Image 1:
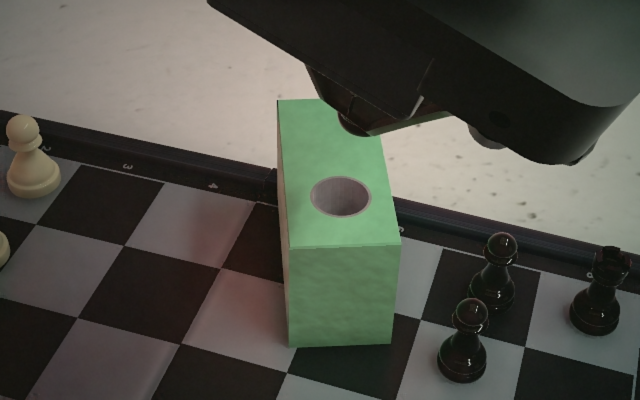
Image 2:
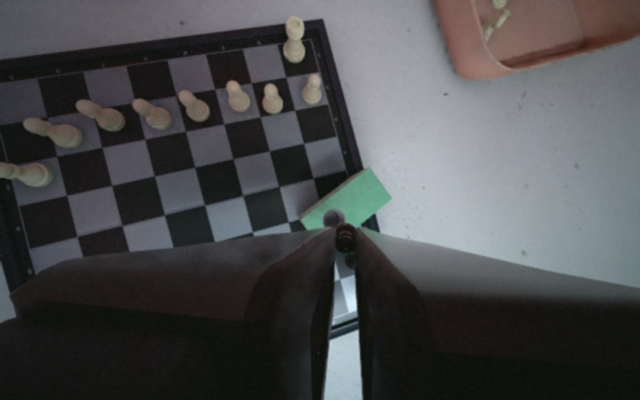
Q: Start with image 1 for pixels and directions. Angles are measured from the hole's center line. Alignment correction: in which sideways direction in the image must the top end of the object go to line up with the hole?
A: Right

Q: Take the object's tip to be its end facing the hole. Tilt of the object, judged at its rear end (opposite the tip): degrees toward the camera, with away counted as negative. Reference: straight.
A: 15°

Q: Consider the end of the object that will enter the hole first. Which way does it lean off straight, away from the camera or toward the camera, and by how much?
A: Away from the camera, 15°

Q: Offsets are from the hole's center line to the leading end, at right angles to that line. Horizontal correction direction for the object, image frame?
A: left

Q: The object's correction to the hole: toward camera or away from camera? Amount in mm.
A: Away from camera, 3 mm.

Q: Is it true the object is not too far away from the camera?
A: Yes
